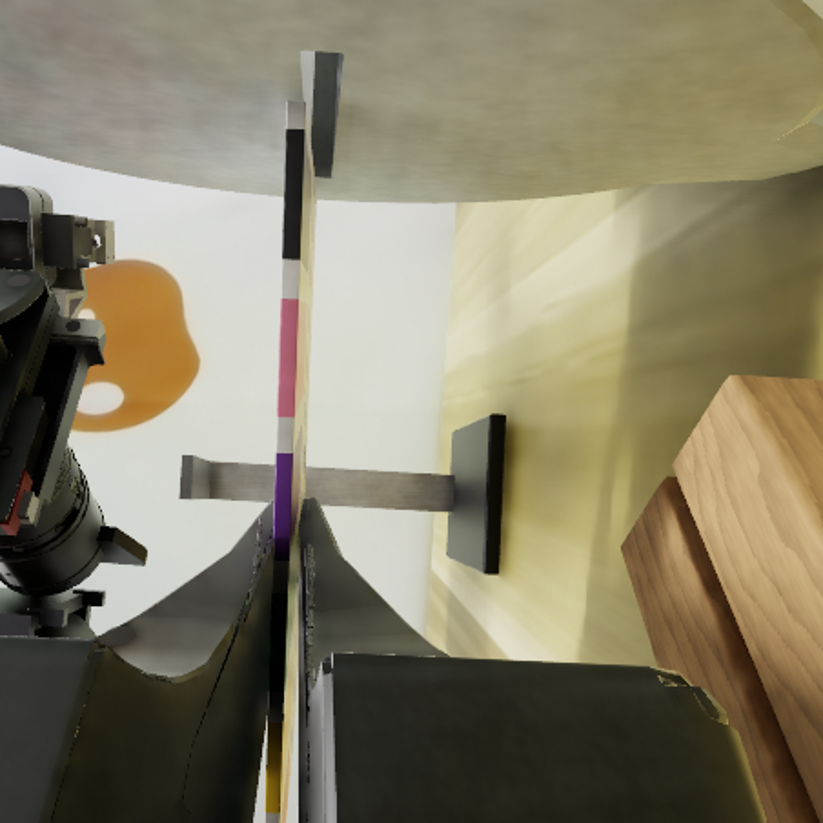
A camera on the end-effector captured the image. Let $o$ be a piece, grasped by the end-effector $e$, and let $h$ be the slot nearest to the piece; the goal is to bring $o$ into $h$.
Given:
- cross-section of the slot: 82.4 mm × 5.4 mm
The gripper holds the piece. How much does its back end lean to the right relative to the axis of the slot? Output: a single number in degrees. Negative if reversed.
1
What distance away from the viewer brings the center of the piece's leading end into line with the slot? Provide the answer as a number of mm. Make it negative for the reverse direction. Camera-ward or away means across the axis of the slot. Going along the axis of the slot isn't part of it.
-17.2
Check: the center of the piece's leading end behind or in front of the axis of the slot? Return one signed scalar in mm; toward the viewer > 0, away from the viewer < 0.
-17.2
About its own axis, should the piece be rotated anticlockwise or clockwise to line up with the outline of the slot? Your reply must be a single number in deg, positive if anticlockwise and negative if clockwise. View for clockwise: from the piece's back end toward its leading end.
-1
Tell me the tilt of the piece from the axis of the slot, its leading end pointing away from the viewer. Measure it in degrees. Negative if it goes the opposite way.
1
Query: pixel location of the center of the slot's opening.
x=320, y=134
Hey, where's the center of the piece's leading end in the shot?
x=305, y=159
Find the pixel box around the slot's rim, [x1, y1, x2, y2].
[300, 50, 343, 178]
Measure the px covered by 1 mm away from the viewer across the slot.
1.4
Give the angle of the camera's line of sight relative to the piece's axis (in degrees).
78 deg
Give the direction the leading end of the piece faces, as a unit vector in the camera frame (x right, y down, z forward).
[0.05, -0.98, -0.21]
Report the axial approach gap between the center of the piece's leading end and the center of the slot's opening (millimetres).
1.0 mm
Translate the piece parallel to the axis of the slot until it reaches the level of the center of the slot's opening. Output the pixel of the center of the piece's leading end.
x=306, y=154
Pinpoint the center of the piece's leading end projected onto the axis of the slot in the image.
x=320, y=140
